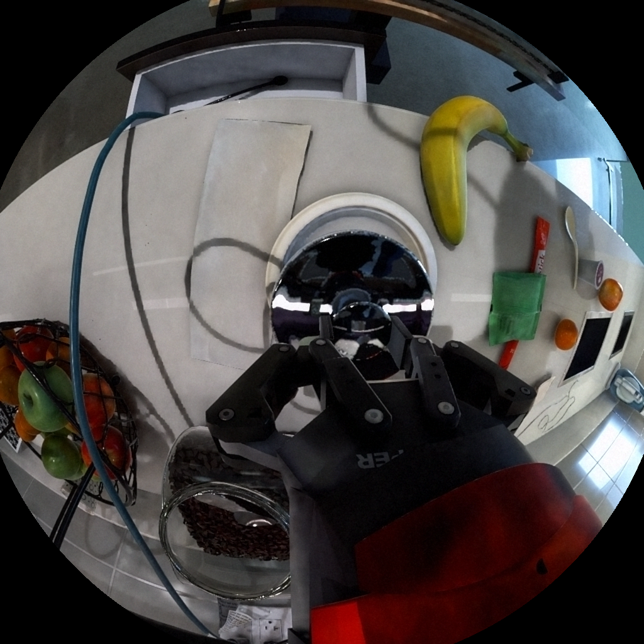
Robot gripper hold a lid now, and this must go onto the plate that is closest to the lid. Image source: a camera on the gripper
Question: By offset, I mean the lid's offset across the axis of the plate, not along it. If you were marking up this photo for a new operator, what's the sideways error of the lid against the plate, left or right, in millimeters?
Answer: Left, 7 mm
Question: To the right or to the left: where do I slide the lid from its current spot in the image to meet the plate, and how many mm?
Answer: To the right, 7 mm
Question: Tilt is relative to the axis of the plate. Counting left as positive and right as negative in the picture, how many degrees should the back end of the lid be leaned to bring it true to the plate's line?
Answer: -5°
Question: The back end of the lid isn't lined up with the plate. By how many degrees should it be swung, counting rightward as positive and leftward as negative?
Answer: +5°
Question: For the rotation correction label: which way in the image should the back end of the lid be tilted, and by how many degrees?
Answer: Right, 5°
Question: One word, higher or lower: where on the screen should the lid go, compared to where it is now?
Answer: higher
